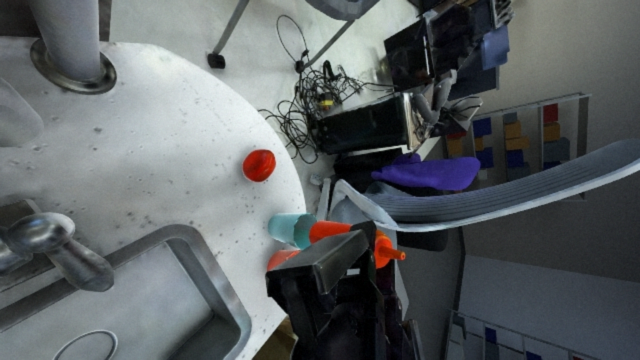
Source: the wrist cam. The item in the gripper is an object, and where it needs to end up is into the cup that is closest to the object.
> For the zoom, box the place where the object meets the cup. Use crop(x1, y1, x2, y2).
crop(260, 130, 450, 320)
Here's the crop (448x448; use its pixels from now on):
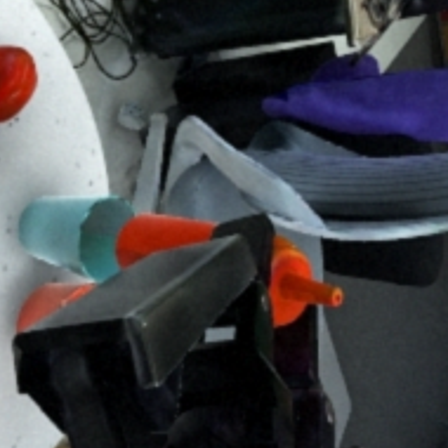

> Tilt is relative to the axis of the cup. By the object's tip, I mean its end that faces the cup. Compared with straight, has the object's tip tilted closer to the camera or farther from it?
Farther from the camera.

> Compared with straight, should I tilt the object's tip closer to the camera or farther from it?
Closer to the camera.

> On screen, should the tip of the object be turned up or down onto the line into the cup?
down

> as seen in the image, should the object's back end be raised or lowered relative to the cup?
it should be raised.

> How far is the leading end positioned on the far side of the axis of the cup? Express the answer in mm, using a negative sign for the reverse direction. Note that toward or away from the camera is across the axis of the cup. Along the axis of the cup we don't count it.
0

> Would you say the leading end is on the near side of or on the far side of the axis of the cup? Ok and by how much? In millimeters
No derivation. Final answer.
0 mm

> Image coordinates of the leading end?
(143, 245)

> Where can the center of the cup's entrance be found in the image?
(111, 239)

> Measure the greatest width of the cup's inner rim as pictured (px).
85 px

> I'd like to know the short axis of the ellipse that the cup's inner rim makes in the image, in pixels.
59 px

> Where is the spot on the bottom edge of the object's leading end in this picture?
(136, 279)

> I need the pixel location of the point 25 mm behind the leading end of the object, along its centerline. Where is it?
(170, 257)

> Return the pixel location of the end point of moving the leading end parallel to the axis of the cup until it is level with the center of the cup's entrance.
(111, 239)

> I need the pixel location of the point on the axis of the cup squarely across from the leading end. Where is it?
(143, 245)
